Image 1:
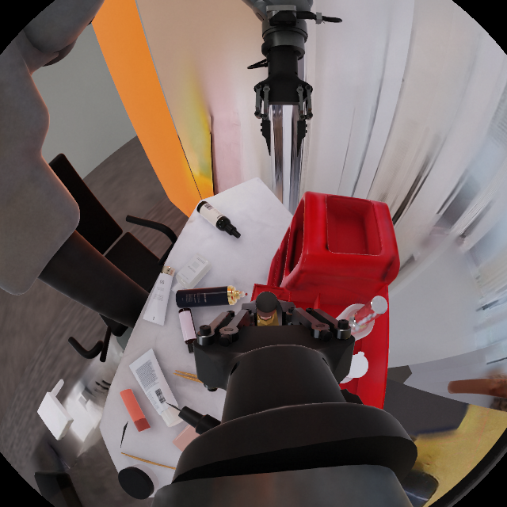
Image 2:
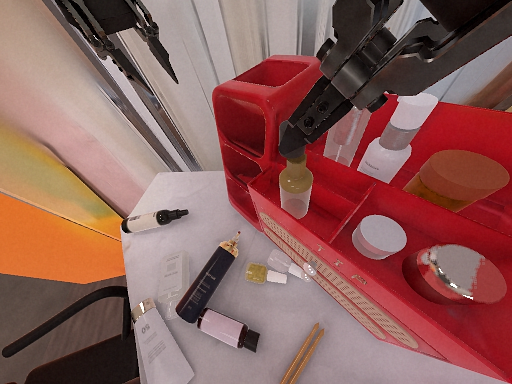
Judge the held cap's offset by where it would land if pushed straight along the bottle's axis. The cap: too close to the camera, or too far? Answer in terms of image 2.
Too far
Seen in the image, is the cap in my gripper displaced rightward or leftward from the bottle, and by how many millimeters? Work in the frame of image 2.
Leftward, 4.4 mm
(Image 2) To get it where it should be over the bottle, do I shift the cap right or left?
right
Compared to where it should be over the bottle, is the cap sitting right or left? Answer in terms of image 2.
left
